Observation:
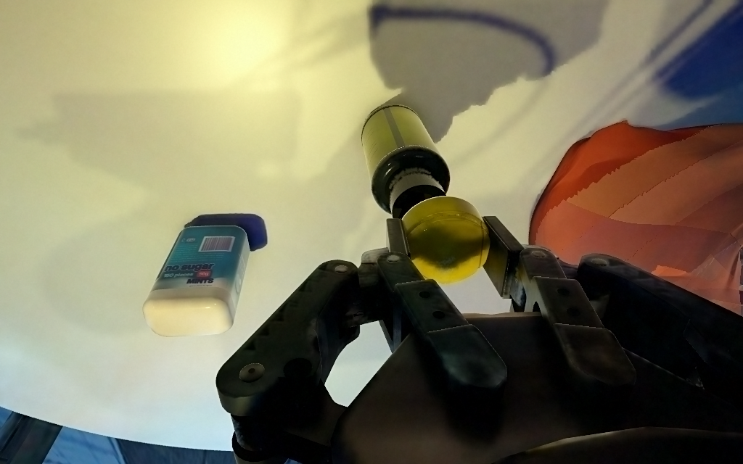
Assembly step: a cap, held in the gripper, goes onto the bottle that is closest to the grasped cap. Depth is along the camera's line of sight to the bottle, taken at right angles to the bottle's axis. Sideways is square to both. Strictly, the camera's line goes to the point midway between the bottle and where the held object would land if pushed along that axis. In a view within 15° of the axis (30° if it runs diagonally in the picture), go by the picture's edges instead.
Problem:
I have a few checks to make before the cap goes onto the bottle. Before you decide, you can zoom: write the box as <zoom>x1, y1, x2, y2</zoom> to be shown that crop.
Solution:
<zoom>340, 120, 550, 330</zoom>
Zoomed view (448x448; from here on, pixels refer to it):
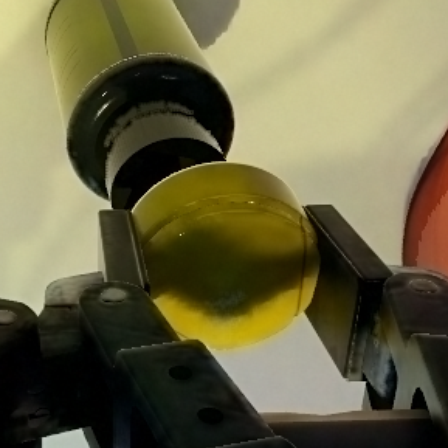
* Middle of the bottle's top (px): [170, 190]
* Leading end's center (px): [212, 236]
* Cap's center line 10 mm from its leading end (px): [220, 265]
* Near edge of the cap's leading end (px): [186, 168]
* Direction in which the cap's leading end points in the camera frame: [-0.03, -0.64, 0.77]
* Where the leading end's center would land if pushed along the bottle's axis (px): [179, 157]
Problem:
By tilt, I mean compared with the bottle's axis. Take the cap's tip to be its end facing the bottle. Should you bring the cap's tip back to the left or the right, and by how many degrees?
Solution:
The left, 4.4°
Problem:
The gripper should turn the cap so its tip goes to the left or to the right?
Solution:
So the tip goes to the left.
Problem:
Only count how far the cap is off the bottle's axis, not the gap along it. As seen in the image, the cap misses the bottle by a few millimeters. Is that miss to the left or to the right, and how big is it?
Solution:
To the right, 5.1 mm
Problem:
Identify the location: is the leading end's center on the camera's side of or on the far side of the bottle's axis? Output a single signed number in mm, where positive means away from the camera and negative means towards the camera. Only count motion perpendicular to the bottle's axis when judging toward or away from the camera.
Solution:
-9.0
